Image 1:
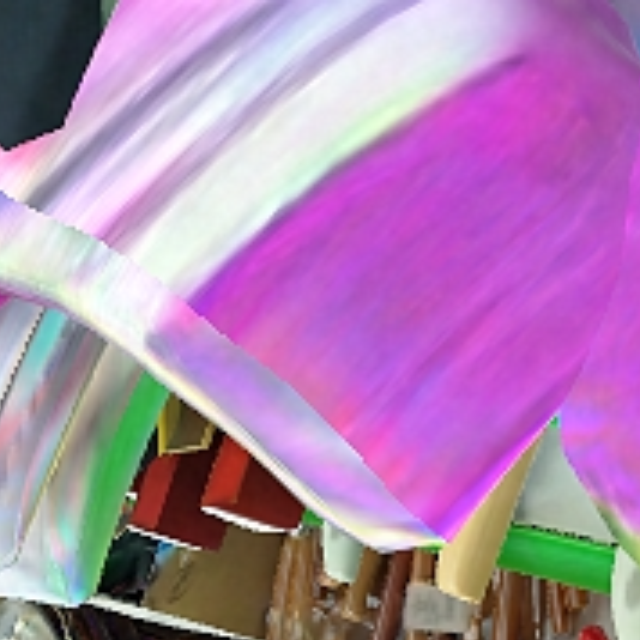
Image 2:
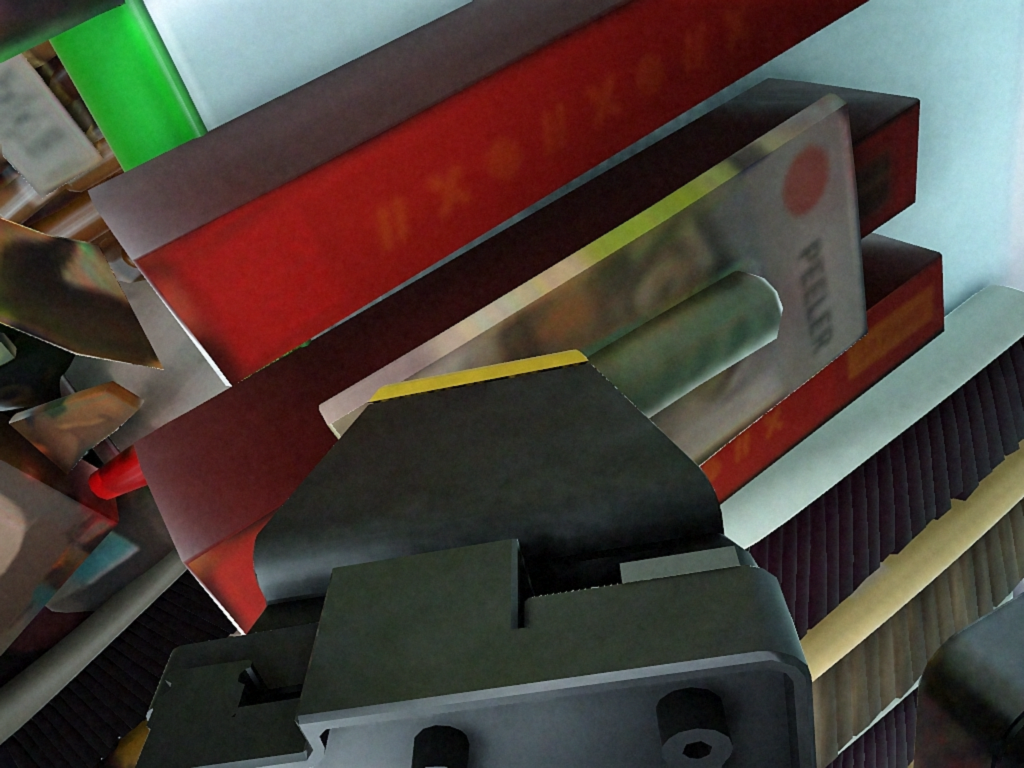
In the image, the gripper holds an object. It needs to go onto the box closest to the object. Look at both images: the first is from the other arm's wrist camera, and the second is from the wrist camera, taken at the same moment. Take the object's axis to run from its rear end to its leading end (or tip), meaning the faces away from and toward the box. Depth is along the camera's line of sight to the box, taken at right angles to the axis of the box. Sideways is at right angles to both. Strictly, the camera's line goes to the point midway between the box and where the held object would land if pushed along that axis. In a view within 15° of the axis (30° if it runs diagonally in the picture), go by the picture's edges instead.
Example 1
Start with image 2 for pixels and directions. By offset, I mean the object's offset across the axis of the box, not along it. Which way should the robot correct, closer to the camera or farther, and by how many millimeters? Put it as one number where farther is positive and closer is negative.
-2.3 mm
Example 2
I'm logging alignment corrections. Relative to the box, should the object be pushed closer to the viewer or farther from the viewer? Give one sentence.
It should be pushed closer to the viewer.
